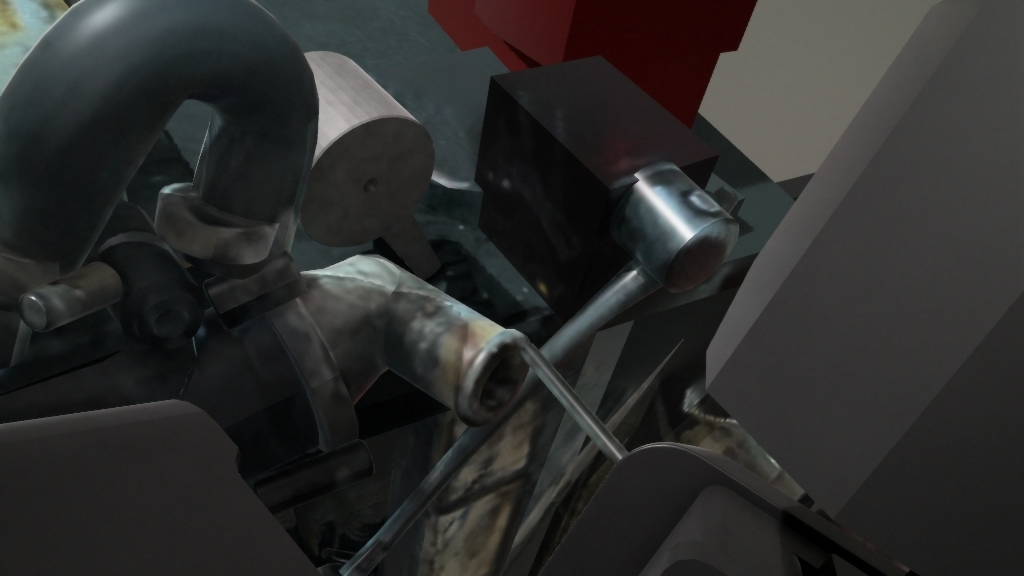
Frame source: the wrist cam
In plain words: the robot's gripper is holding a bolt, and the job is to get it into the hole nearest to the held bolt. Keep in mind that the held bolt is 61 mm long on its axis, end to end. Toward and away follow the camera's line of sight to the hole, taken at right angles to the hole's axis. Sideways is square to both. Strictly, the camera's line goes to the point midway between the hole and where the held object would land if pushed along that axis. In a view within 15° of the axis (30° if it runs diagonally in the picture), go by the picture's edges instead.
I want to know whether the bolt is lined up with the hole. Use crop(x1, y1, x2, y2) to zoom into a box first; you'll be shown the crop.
crop(260, 100, 670, 510)
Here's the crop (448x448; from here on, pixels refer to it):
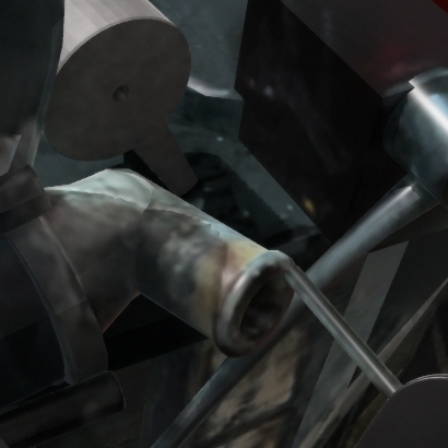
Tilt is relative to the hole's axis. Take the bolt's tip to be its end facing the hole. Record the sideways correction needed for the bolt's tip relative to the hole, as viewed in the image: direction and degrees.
Left, 2°
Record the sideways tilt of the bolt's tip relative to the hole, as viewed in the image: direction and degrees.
Right, 2°
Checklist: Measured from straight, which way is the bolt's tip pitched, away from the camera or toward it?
The tip is pitched 14° away from the camera.
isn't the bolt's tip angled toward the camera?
no
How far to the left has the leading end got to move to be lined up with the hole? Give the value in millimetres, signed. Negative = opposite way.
0.1
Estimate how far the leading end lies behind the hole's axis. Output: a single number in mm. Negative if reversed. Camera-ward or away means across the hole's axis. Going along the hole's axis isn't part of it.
1.8
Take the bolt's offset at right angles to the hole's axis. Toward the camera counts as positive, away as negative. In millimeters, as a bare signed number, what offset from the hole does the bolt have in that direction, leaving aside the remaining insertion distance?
-1.8
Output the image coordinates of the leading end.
[291, 271]
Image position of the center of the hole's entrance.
[121, 93]
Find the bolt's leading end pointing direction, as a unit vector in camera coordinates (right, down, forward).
[-0.50, -0.54, 0.67]
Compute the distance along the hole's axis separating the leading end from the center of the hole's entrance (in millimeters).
71.7 mm
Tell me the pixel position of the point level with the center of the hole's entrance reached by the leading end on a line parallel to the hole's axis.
[124, 96]
